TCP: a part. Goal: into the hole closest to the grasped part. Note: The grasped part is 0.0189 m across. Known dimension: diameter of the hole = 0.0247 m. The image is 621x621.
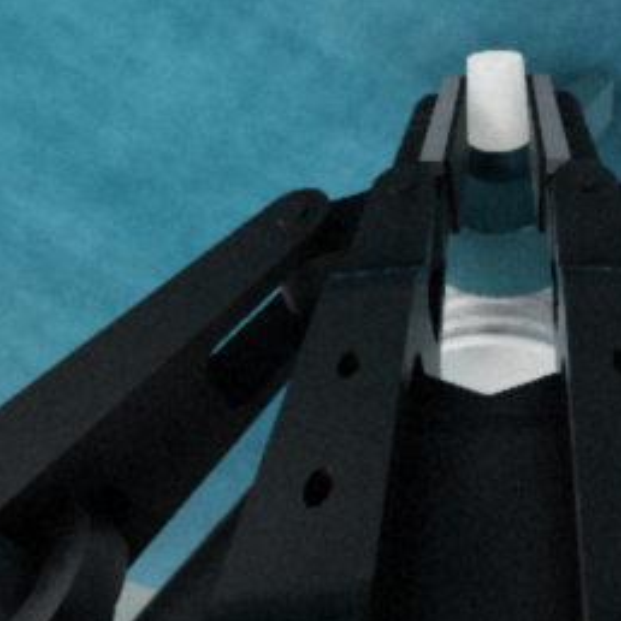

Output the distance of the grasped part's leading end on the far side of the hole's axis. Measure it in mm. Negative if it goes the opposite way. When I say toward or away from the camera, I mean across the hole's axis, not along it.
-10.6
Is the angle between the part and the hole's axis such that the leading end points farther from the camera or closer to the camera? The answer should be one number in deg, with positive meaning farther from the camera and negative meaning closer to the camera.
-6
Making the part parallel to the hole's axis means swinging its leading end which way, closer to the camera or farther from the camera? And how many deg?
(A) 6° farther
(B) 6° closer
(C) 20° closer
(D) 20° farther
A
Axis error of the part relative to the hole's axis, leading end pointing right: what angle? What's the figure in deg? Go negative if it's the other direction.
0
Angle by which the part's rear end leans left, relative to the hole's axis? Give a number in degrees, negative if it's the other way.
0
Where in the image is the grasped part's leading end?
(498,136)
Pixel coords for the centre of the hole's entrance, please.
(499,158)
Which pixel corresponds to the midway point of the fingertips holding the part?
(497,115)
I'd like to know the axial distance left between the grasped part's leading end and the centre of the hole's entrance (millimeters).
15.1
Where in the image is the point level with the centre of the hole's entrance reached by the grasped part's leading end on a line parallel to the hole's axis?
(501,179)
